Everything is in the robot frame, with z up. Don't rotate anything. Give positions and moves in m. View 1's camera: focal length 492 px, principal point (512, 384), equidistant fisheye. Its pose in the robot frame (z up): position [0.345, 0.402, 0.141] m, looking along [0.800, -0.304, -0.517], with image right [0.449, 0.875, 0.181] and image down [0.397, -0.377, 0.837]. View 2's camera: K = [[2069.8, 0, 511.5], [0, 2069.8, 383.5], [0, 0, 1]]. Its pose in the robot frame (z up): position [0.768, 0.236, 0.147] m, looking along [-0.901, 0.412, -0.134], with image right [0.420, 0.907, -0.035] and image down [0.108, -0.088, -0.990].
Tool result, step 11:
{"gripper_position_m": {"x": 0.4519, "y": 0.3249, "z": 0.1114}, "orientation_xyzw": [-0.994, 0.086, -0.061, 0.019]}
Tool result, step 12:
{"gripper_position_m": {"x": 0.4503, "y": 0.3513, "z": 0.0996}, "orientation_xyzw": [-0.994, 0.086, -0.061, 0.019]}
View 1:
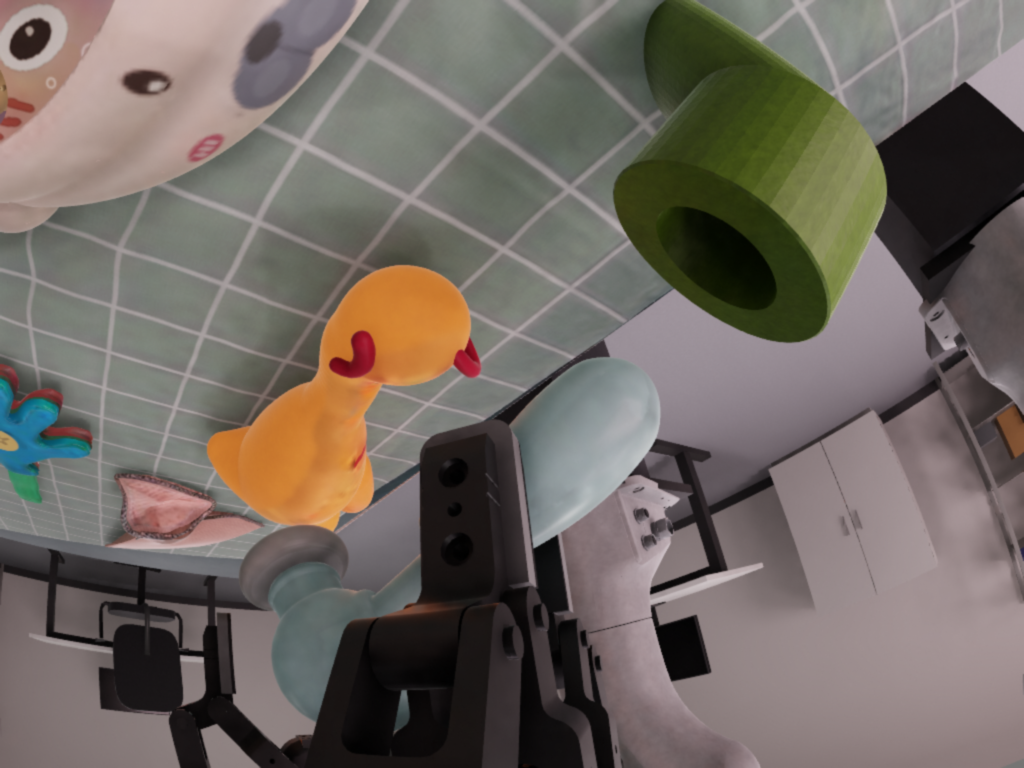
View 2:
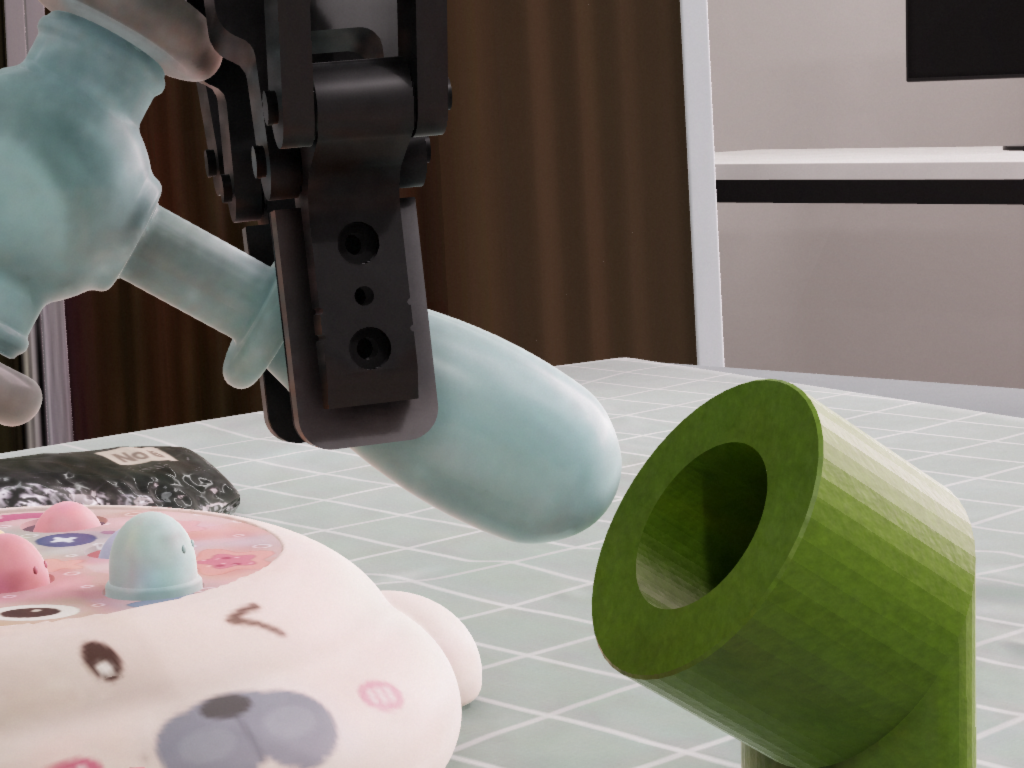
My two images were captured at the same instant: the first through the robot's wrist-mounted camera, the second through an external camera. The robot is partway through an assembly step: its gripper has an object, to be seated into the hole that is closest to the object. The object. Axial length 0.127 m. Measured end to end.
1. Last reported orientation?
[-0.994, 0.086, -0.061, 0.019]

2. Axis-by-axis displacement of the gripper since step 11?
{"x": -0.0016, "y": 0.0264, "z": -0.0118}

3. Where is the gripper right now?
{"x": 0.4503, "y": 0.3513, "z": 0.0996}

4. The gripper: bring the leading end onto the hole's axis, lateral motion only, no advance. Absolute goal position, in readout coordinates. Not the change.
{"x": 0.4314, "y": 0.3551, "z": 0.1052}
